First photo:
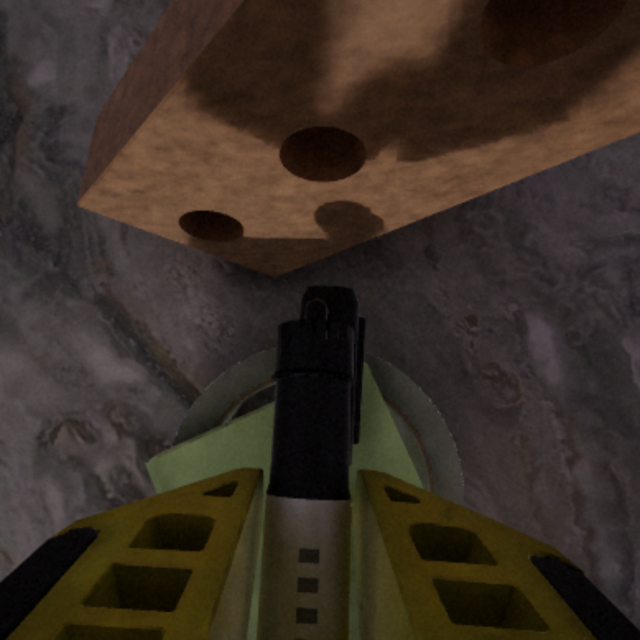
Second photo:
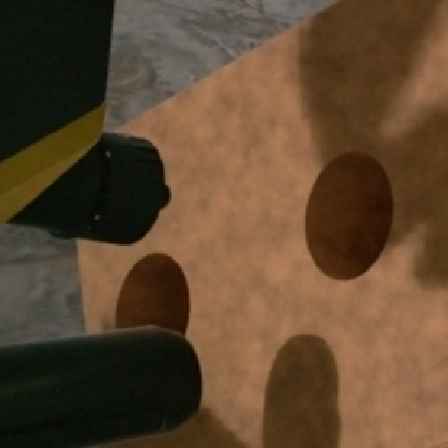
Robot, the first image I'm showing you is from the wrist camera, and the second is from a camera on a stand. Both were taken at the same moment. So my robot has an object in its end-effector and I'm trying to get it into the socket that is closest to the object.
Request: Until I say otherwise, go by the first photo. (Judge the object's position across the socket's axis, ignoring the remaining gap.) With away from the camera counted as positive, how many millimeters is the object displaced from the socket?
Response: 1.9 mm
